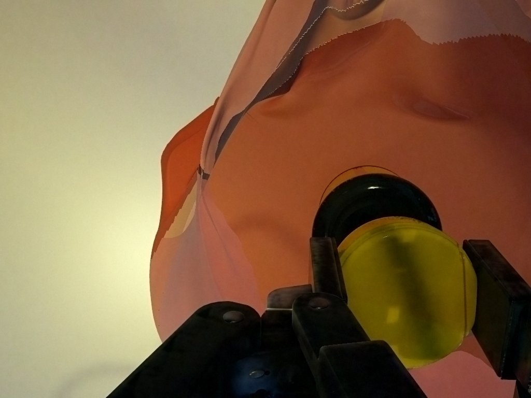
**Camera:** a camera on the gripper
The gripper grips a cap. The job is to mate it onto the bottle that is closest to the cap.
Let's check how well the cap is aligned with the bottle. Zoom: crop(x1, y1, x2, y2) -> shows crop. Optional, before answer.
crop(281, 110, 531, 360)
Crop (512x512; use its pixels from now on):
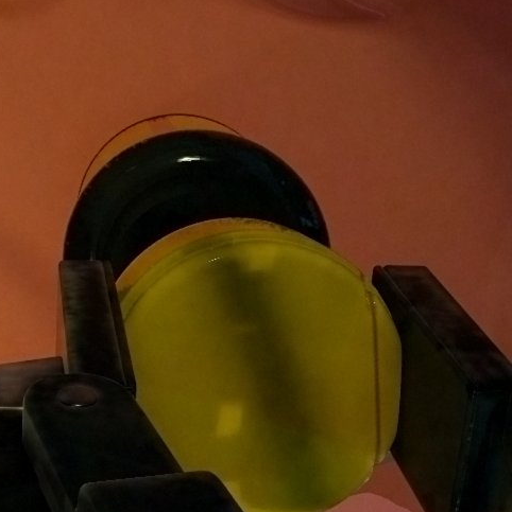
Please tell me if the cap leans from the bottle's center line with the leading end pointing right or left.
Left
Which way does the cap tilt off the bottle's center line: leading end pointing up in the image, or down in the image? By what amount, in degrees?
Up, 2°
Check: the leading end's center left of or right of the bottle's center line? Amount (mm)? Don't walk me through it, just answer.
Right, 2.1 mm
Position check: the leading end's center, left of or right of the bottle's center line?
Right
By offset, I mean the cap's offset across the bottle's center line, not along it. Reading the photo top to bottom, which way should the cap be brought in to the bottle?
Toward the top
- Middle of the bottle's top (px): x=205, y=289
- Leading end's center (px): x=232, y=353
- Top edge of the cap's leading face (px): x=236, y=217
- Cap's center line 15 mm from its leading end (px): x=255, y=385
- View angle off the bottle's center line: 11°
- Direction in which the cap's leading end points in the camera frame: [0.02, -0.14, 0.99]
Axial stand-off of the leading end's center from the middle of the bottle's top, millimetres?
Hard to tell when looking along the axis: about 12 to 33 mm. A side view would help.
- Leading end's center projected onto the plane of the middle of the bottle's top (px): x=218, y=316
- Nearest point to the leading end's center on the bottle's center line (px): x=217, y=322
